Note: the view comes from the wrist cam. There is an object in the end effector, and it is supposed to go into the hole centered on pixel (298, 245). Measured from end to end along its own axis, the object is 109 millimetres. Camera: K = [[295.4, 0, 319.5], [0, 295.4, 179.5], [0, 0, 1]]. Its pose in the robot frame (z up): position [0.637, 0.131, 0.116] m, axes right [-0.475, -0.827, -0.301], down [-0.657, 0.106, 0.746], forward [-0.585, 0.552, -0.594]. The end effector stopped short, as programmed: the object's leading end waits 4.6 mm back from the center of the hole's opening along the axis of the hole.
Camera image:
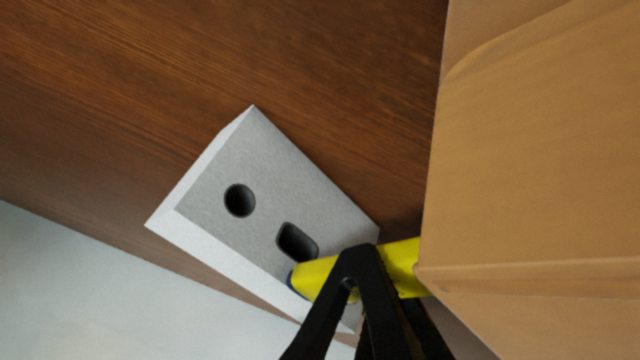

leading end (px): (298, 285)
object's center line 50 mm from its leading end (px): (389, 272)
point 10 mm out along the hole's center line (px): (311, 243)
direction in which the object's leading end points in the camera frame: [-0.74, 0.32, 0.59]
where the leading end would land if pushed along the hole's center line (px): (292, 286)

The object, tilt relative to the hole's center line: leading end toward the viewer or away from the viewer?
toward

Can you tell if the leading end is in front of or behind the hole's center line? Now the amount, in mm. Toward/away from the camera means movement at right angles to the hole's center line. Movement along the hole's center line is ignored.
in front, 5.8 mm

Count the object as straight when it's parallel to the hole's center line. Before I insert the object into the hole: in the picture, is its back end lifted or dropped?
Lifted

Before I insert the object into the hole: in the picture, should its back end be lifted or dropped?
Dropped

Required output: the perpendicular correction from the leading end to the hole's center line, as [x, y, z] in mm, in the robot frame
[5.4, 1.4, -19.6]

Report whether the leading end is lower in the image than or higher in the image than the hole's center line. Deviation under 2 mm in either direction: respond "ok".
lower

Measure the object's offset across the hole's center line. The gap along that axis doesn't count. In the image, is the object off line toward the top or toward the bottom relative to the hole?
Toward the bottom

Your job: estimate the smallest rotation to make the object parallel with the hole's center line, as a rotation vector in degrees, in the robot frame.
[-6, -2, 3]

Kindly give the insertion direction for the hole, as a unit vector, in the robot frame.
[-0.24, 0.97, 0.00]
